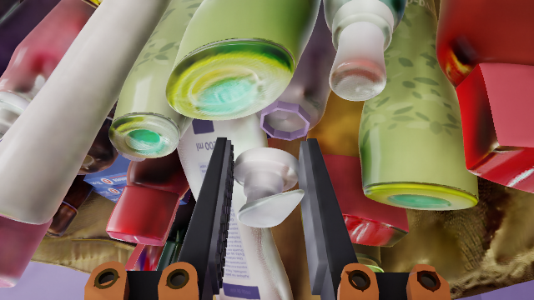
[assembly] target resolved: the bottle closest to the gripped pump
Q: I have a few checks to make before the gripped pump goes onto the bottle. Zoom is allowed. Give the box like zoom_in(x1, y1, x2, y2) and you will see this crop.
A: zoom_in(220, 70, 380, 230)
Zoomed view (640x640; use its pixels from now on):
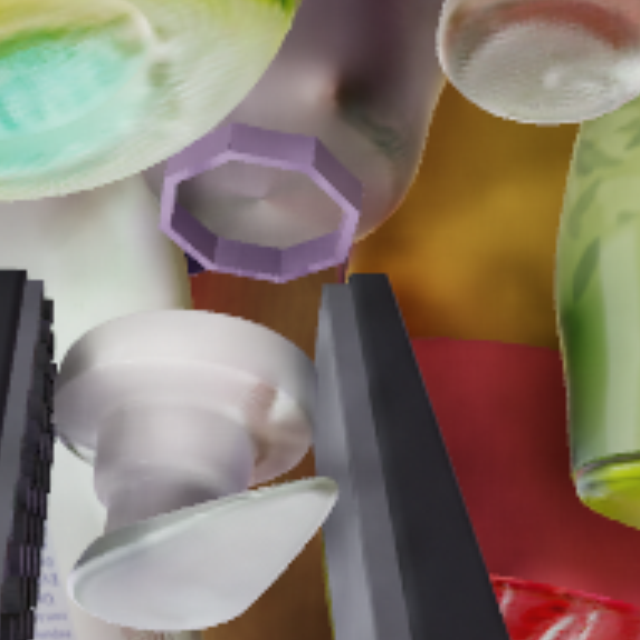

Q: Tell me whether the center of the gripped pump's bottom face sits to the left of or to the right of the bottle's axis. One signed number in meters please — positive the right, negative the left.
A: -0.005

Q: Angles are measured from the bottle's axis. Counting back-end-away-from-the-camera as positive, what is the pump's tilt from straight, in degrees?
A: -2 degrees

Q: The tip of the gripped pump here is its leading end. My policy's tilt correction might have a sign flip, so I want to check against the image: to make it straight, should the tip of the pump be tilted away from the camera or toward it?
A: The tip should be tilted toward the camera.

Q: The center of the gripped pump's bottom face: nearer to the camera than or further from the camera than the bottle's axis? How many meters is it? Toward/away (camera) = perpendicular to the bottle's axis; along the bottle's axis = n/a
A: 0.003 m further

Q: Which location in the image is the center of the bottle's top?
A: (256, 220)

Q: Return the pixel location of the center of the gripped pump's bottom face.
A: (190, 378)

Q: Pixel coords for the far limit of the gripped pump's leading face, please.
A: (181, 442)

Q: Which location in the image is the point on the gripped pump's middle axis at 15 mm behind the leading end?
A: (180, 490)

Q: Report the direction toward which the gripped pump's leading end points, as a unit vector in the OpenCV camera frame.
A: [0.07, -0.81, 0.57]

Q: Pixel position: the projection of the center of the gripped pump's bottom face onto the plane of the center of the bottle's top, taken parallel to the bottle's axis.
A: (218, 230)

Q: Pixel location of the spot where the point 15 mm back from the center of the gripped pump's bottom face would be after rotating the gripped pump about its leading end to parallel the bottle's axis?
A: (170, 490)
